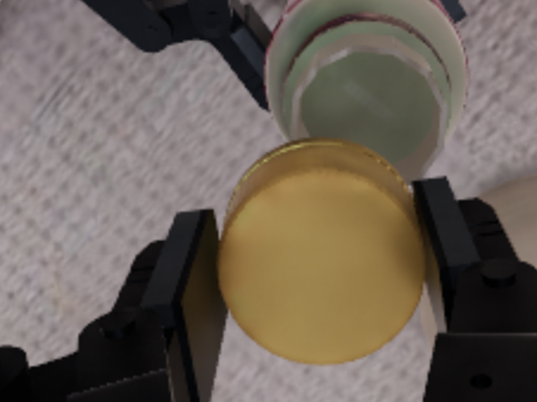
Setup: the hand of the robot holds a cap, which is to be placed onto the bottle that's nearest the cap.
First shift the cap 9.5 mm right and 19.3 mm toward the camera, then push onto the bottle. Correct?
Yes. It's already straight, so go ahead.
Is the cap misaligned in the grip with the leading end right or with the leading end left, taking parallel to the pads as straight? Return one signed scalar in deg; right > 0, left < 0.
0
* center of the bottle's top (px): (368, 123)
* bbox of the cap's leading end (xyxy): [224, 136, 418, 321]
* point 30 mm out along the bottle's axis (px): (372, 174)
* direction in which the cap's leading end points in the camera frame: [0.01, -0.14, 0.99]
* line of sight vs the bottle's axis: 18 deg
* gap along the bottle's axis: 11.3 mm
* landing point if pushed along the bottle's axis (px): (323, 207)
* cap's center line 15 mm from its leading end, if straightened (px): (318, 264)
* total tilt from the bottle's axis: 2 deg
